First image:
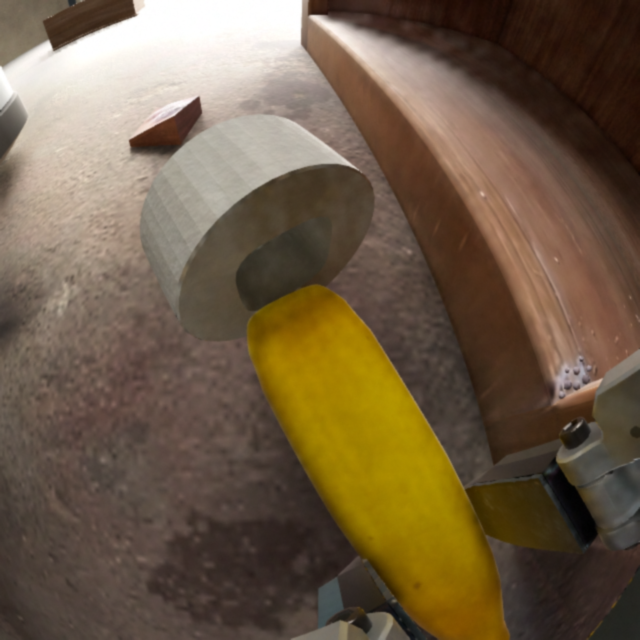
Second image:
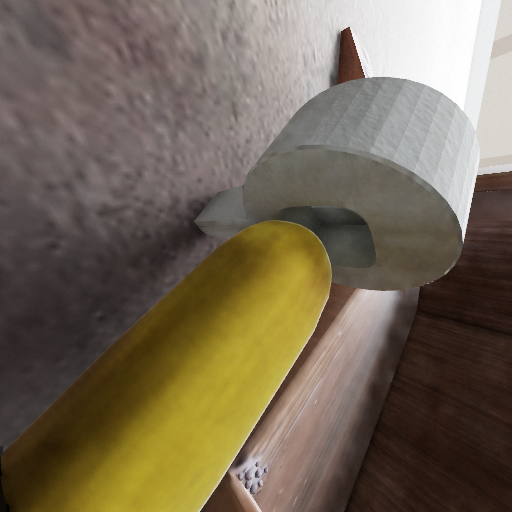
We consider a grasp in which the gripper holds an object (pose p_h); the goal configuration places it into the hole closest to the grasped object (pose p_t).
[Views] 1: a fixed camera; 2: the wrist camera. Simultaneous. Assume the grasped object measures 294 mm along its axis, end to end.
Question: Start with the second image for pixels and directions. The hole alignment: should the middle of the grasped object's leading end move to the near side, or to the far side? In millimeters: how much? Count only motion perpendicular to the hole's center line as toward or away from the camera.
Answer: 5 mm to the far side
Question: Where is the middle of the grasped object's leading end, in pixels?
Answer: (298, 246)
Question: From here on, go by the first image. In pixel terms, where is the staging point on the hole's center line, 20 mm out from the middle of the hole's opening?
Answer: (329, 319)
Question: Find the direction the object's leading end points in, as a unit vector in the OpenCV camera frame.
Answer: [-0.49, -0.85, 0.21]
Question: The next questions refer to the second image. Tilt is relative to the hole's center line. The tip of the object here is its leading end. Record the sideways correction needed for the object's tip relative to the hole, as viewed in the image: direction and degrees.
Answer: Left, 9.5°
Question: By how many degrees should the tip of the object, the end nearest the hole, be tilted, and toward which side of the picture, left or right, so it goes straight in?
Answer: 9.5° to the left
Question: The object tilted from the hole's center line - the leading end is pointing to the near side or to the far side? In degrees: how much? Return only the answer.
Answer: 1.6 degrees to the far side
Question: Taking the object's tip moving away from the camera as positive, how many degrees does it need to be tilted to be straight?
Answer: -1.6°
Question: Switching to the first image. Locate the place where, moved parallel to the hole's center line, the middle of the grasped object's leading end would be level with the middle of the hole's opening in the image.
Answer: (265, 284)
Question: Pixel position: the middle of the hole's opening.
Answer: (287, 267)
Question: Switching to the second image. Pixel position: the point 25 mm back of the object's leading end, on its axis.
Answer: (246, 307)
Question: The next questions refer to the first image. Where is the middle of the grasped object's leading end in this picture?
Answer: (283, 308)
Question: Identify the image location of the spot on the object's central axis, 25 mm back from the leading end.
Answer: (328, 388)
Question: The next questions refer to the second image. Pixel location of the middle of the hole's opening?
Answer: (322, 239)
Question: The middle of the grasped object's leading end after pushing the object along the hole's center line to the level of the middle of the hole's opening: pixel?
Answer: (309, 224)
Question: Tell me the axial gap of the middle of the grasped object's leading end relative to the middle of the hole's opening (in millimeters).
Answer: 9
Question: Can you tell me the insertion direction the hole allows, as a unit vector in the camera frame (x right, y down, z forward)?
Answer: [0.51, -0.80, 0.33]
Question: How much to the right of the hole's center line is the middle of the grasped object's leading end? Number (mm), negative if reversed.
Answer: -6
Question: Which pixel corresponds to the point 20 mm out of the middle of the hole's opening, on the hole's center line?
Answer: (297, 288)
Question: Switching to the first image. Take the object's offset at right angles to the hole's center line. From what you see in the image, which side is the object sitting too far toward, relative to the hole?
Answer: The left
